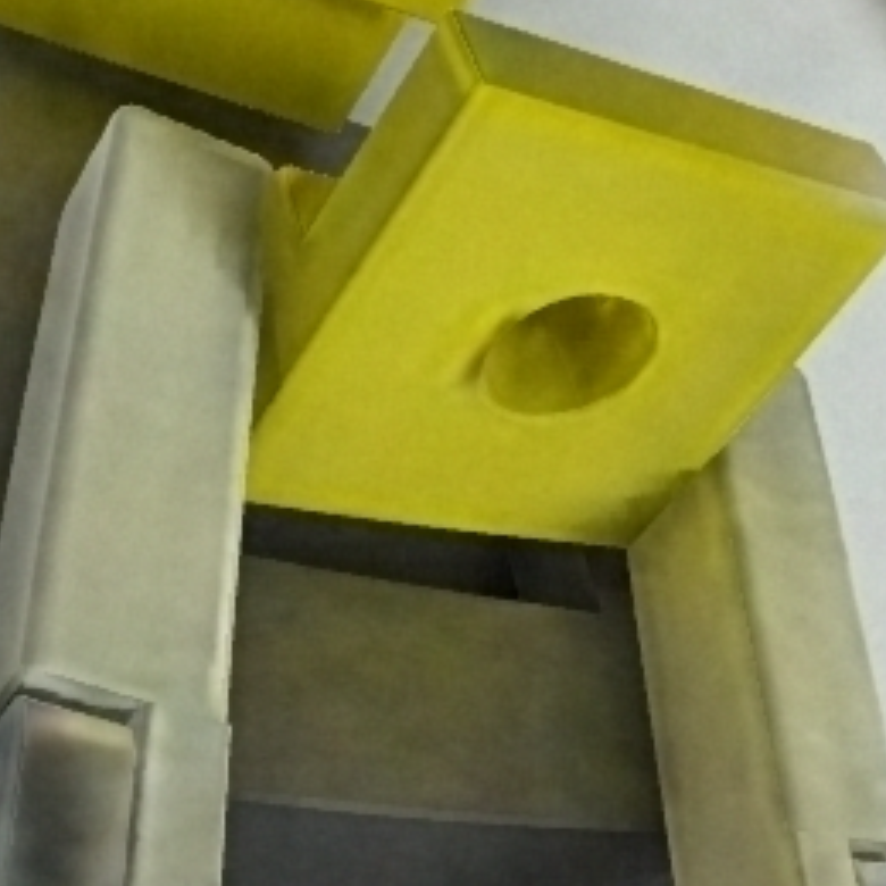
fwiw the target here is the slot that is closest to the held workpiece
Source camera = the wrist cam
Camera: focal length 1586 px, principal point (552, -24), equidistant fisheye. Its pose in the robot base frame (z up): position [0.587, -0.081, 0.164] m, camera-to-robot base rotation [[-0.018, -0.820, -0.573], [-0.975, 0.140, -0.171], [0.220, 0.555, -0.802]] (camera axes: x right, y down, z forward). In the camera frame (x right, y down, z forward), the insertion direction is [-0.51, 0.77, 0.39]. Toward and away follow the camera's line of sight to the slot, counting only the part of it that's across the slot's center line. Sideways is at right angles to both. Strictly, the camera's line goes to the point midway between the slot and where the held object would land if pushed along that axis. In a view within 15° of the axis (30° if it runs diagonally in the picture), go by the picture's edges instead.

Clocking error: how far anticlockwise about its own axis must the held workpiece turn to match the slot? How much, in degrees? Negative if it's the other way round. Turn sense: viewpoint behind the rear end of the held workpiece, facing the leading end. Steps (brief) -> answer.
Across its leading end, its midline runs from (191, 414) to (602, 478)
Matched to the slot, that would run from (189, 398) to (608, 493)
So it's rolled about 5° anticlockwise
Answer: -5
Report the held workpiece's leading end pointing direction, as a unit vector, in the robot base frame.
[-0.84, 0.54, 0.03]
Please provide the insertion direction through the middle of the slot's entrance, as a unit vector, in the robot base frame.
[-0.85, 0.53, 0.00]
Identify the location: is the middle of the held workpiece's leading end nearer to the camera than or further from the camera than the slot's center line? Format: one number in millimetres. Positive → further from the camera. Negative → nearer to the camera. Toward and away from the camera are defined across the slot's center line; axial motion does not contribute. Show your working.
Leading end at (412, 452), slot at (374, 497)
Gap along the axis ≈ 4.4 mm
Pushed straight in, it lands at (392, 477)
Its miss has a component of 27.2 px further from the camera
Scale that way ≈ 6.34 px/mm
Offset = 27.2 / 6.34 = 4.3 mm
Answer: 4.3
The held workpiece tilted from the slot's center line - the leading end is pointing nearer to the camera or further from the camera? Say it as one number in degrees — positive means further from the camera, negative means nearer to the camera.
-2
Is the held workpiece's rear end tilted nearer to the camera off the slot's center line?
No
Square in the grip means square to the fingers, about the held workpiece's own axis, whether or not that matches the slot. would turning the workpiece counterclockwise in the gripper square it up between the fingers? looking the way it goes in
no
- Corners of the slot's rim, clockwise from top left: (138, 366), (557, 462), (601, 613), (147, 534)
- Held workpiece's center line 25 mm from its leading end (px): (534, 286)
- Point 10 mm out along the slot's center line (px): (419, 438)
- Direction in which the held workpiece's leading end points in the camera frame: [-0.51, 0.78, 0.37]
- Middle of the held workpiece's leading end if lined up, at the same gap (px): (393, 471)
